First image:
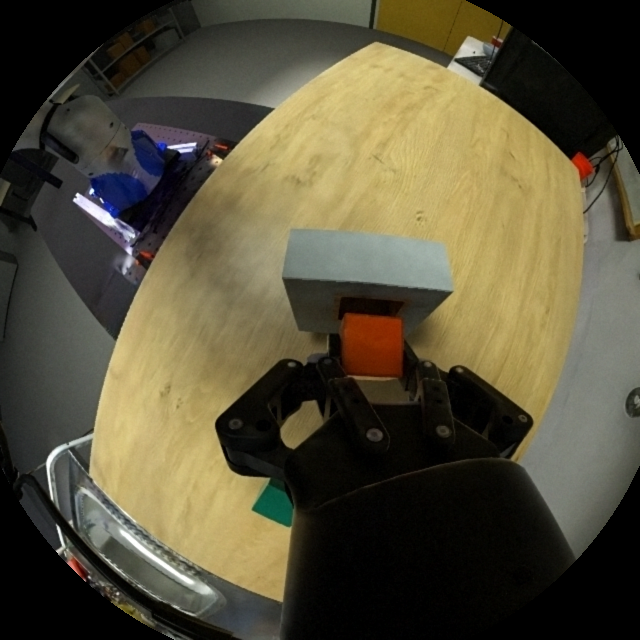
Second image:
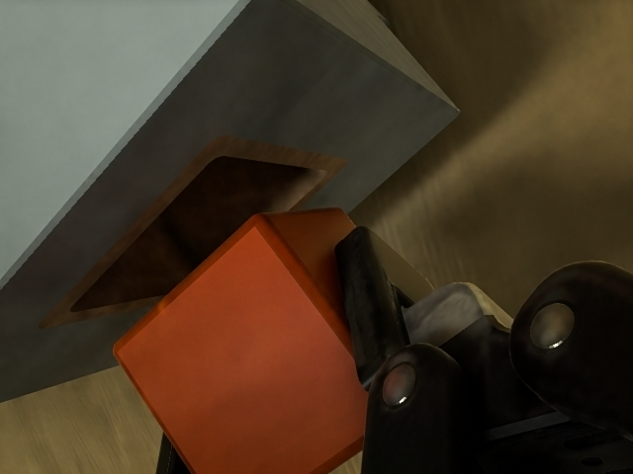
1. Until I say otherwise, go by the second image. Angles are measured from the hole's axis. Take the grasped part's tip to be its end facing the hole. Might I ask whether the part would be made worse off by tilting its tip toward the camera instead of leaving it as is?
Yes
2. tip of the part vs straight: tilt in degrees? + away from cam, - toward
-4°
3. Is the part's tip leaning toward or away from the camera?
It's leaning toward the camera.
